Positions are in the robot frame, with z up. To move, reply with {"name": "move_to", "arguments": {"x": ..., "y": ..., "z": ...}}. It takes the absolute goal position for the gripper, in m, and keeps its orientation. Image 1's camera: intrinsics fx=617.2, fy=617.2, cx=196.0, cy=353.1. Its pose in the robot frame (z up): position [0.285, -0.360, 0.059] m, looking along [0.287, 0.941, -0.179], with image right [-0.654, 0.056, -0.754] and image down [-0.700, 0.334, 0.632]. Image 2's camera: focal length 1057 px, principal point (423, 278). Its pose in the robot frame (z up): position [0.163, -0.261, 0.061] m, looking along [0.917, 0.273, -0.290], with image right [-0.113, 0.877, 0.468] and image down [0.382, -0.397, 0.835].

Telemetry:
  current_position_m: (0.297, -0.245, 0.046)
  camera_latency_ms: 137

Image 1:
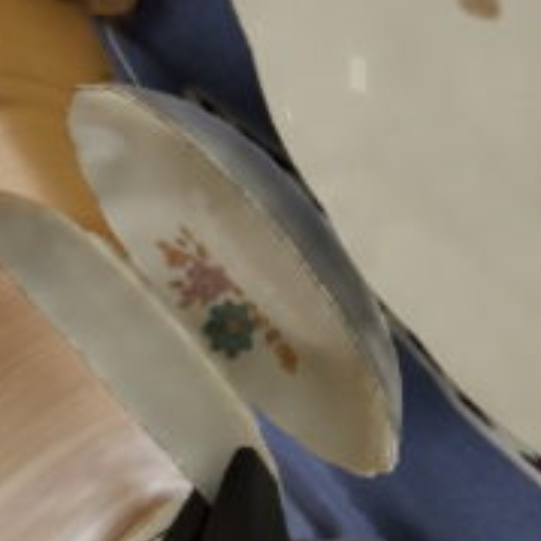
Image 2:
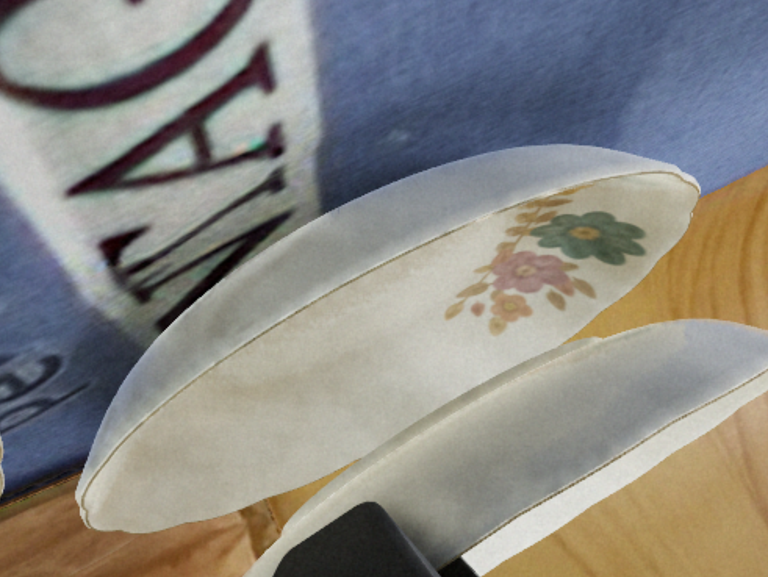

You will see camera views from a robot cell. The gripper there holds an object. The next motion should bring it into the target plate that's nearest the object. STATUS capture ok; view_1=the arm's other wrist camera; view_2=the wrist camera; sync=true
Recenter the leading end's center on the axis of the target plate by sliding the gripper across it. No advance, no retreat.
{"name": "move_to", "arguments": {"x": 0.296, "y": -0.245, "z": 0.046}}
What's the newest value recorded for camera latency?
137 ms
